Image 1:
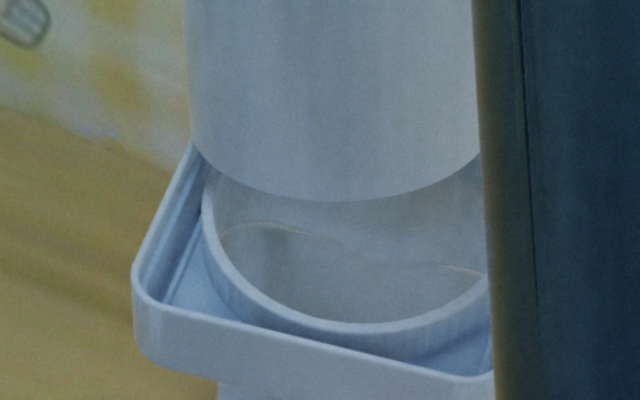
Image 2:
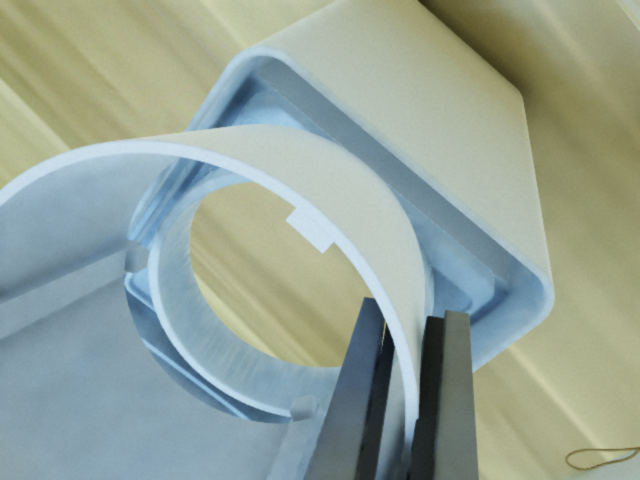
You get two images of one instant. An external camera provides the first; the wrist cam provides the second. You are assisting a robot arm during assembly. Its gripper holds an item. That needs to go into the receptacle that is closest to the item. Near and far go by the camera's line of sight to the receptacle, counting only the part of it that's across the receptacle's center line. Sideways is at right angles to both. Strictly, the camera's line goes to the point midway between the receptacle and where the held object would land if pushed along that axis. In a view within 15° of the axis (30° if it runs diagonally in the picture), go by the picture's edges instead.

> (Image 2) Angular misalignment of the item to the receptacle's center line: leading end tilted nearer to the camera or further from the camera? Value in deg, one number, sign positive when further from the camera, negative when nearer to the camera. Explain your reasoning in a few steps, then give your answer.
Leading end at (263, 285)
50 mm back along its center line: (188, 367)
If it were straight, that would be at (178, 423)
The difference has a component of 46.5 px nearer to the camera
At about 3.71 px/mm, that's 46.5 / 3.71 = 12.5 mm
Its rear end leans asin(12.5 / 50) = 14° that way, so its leading end points further from the camera
Answer: 14

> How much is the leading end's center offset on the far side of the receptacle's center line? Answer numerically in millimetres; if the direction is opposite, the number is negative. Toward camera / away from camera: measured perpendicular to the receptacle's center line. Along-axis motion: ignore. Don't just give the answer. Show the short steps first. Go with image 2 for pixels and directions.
Image 2: leading end at (263, 285), receptacle at (287, 305)
Image 1: leading end at (340, 116), receptacle at (365, 183)
Let g be the gap along the axis, d the offset away from image 2's camera, and s the offset to the right in image 2
s ≈ -8.3 mm
In image 2 it looks -1.5 mm out along the axis: 0.61 g + 0.79 d + 0.03 s = -1.5
In image 1 it looks 18.1 mm out along the axis: 0.66 g - 0.75 d - 0.03 s = 18.1
Solving: g = 13.4 mm, d = -12.0 mm
Answer: -12.0
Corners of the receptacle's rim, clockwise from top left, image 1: (254, 13), (583, 83), (497, 385), (125, 294)
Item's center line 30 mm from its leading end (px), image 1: (338, 19)
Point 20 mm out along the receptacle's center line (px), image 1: (368, 134)
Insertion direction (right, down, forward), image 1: [-0.02, 0.66, 0.75]
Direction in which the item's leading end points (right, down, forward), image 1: [0.02, 0.83, 0.56]
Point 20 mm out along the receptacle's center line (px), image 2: (265, 347)
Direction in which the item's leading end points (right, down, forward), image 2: [0.18, -0.22, 0.96]
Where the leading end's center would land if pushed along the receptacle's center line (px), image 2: (279, 261)
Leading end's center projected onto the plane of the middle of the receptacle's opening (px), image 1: (339, 149)

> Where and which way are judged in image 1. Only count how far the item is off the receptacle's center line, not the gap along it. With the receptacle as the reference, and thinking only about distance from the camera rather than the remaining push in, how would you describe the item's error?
Further from the camera than the target

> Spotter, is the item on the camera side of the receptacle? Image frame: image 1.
No

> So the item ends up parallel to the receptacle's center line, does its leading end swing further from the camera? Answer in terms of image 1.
Yes

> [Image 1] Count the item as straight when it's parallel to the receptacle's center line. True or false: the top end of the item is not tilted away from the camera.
False
